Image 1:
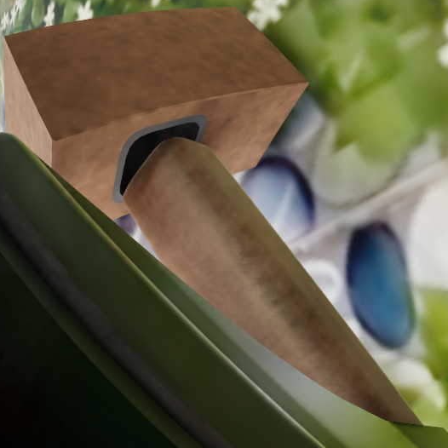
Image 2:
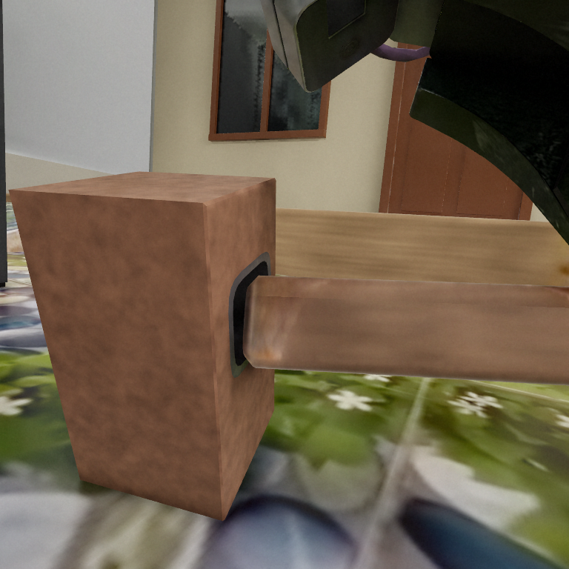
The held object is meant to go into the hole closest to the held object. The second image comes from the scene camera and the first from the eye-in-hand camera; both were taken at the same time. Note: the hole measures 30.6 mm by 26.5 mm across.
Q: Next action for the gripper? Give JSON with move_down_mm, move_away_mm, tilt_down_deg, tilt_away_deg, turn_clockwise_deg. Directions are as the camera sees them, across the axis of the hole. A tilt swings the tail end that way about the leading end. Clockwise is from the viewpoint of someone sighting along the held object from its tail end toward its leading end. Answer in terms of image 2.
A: {"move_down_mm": -3.5, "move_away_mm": 2.3, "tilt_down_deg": 6, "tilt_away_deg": -4, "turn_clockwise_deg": -31}
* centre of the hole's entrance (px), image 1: [158, 160]
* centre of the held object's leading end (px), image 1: [163, 169]
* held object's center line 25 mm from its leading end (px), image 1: [200, 222]
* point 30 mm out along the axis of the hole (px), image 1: [206, 230]
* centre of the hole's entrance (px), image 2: [252, 310]
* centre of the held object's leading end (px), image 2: [254, 322]
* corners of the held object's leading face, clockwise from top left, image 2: [245, 276], [266, 291], [262, 360], [239, 363]
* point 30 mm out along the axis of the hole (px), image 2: [350, 324]
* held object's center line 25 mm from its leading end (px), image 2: [338, 325]
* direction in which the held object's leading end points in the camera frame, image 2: [-0.99, -0.02, 0.17]
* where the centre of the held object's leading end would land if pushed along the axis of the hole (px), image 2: [248, 321]
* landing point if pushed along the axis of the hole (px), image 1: [161, 165]
